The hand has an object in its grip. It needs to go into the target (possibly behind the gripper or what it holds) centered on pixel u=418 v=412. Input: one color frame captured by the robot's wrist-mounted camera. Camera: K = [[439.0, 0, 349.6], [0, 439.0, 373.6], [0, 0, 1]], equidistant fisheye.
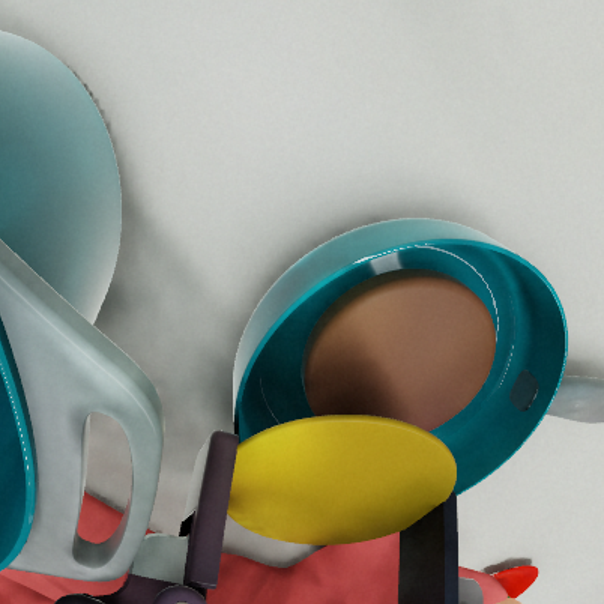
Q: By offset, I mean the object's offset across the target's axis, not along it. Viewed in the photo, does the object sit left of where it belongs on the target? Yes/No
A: Yes
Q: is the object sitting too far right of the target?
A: no
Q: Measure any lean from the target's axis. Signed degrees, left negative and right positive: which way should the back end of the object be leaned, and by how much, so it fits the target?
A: +12°
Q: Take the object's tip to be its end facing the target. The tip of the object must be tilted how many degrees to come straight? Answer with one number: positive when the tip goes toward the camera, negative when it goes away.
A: -4°
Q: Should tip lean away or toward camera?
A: away
